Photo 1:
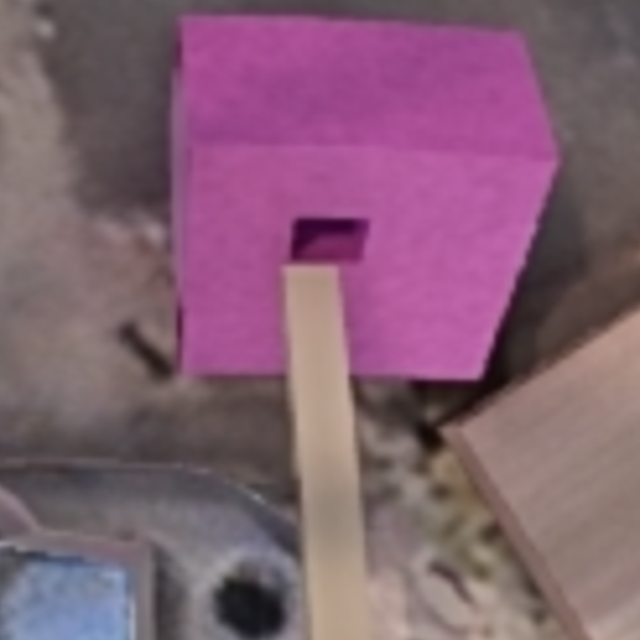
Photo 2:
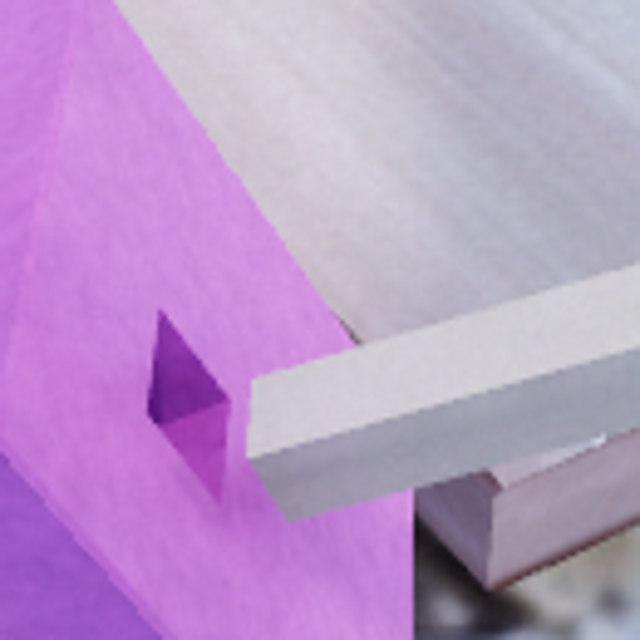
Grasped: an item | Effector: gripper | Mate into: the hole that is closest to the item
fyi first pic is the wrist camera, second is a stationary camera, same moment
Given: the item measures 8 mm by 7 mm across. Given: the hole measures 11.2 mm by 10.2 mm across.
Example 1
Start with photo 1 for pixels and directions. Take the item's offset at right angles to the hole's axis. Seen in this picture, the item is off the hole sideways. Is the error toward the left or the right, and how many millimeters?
Toward the left, 4 mm

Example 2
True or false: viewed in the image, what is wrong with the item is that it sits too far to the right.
False

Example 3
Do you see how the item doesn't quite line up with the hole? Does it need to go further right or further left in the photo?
It needs to go further right.

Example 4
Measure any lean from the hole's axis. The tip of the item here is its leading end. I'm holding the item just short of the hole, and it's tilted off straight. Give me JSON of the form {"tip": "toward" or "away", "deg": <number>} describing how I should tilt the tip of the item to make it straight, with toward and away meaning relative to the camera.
{"tip": "away", "deg": 6}

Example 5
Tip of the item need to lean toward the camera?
No

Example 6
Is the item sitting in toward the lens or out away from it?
out
